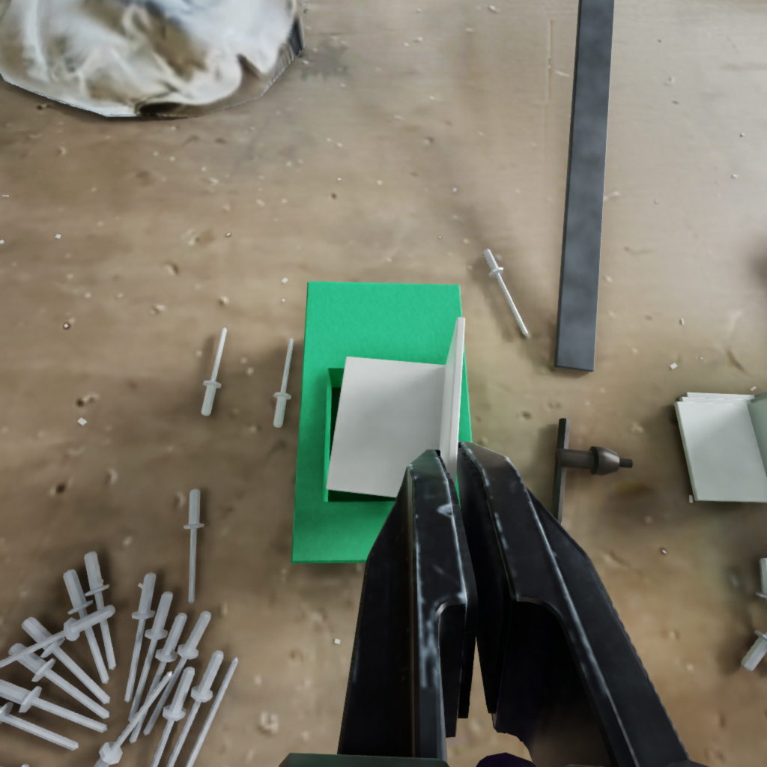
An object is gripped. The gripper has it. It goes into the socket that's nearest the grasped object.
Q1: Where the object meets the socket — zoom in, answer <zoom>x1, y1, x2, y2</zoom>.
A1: <zoom>260, 320, 510, 570</zoom>
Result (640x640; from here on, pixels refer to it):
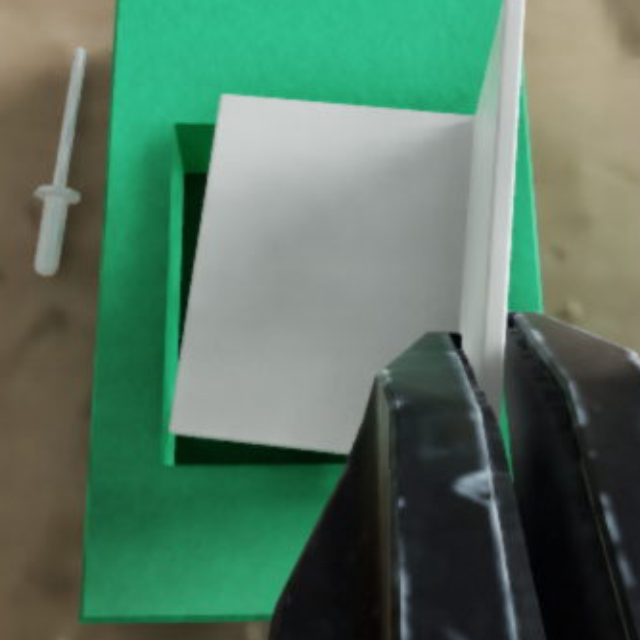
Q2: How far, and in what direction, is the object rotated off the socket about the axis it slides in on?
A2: 7 degrees clockwise
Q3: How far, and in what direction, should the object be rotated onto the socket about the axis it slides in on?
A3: 7 degrees counterclockwise
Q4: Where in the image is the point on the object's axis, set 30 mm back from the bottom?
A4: (325, 199)
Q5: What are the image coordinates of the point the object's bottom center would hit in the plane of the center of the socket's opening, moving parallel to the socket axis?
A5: (333, 280)
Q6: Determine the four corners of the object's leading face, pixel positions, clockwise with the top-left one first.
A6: (222, 98), (489, 122), (466, 468), (170, 434)
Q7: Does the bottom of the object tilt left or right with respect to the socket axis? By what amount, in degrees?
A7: right, 6 deg
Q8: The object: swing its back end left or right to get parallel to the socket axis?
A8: right
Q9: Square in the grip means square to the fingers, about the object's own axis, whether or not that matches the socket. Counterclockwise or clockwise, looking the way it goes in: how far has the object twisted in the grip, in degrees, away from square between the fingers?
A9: clockwise, 6 degrees
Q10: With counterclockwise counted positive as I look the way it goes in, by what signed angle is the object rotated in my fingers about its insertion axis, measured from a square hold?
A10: -6°
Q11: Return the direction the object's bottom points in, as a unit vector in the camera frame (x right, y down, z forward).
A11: [0.05, 0.32, 0.94]
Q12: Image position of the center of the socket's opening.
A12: (308, 285)
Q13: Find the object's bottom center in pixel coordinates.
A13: (336, 271)
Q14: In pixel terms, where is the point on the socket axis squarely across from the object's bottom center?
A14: (310, 277)
